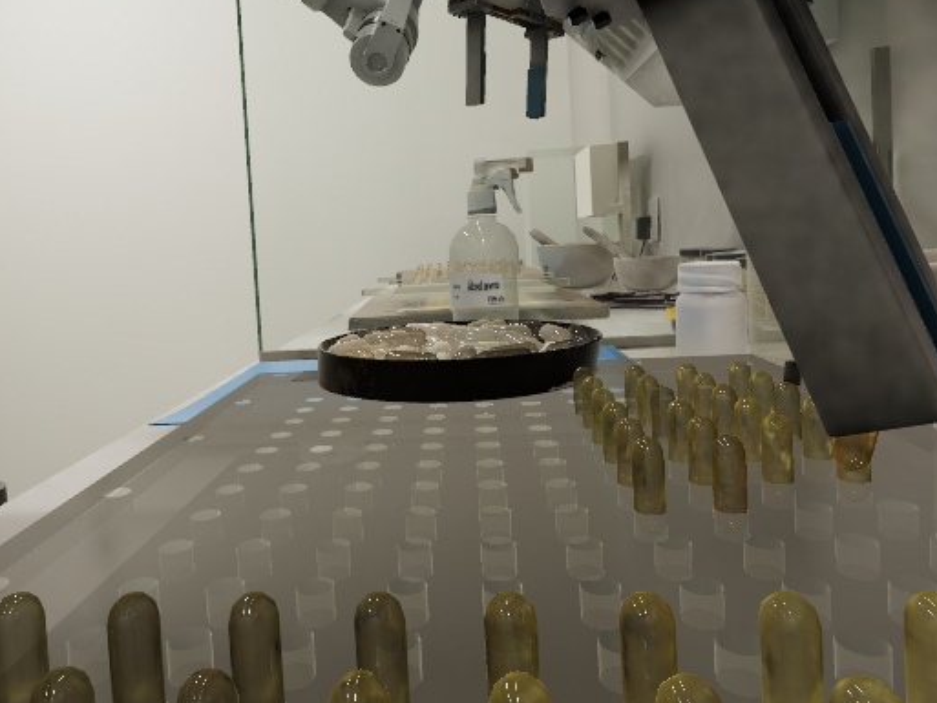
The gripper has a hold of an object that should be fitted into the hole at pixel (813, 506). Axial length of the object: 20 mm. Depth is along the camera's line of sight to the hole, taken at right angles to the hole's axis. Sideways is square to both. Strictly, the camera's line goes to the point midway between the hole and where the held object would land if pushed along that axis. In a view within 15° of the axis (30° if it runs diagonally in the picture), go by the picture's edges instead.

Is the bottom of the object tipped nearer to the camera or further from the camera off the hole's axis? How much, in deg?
Further, 6 degrees

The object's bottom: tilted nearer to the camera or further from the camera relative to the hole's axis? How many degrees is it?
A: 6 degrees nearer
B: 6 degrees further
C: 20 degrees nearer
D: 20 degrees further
B

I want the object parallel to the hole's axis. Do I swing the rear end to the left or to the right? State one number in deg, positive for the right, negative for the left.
-13

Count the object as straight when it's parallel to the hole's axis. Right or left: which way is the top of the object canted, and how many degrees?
Right, 13 degrees

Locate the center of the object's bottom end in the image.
[847, 469]

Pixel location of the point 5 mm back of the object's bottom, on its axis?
[854, 445]

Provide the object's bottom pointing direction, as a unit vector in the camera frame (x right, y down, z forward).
[-0.08, 0.97, 0.24]

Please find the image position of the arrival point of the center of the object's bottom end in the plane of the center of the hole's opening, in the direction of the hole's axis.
[849, 512]

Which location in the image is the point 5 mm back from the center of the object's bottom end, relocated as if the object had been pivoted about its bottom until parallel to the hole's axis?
[847, 442]

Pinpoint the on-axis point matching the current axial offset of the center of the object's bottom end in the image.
[811, 464]
